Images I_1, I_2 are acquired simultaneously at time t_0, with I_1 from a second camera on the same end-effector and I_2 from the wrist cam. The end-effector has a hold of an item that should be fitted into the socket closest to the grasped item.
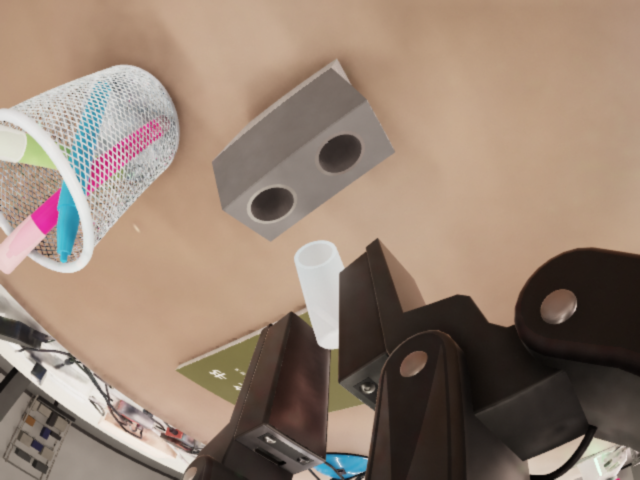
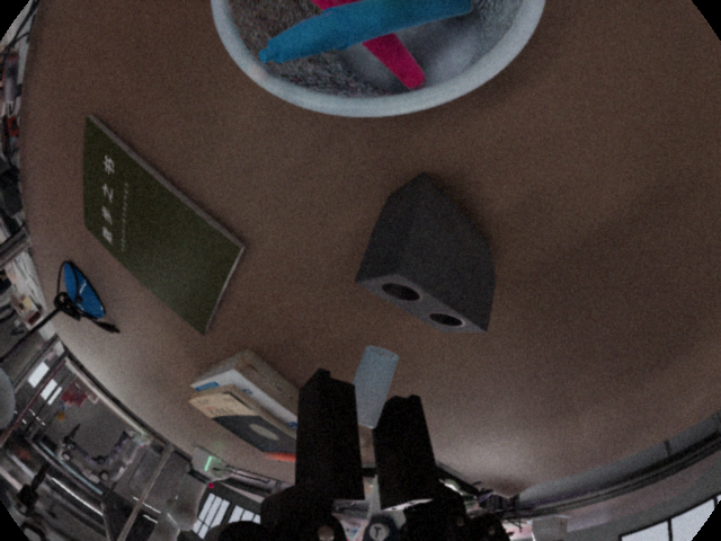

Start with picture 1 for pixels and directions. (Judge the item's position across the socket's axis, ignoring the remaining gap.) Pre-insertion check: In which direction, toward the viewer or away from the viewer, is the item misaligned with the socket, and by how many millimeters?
Away from the viewer, 4.5 mm

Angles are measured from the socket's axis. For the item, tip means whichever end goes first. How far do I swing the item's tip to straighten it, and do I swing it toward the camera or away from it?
3°, toward the camera

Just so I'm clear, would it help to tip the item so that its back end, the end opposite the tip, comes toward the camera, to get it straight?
No

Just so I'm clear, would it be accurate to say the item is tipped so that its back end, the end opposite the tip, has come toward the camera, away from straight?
Yes

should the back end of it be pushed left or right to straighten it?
right

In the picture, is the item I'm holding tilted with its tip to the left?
No

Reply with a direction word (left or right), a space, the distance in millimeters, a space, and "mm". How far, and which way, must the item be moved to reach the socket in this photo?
left 7.2 mm

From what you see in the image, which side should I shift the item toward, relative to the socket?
The left

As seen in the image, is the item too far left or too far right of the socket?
Too far right
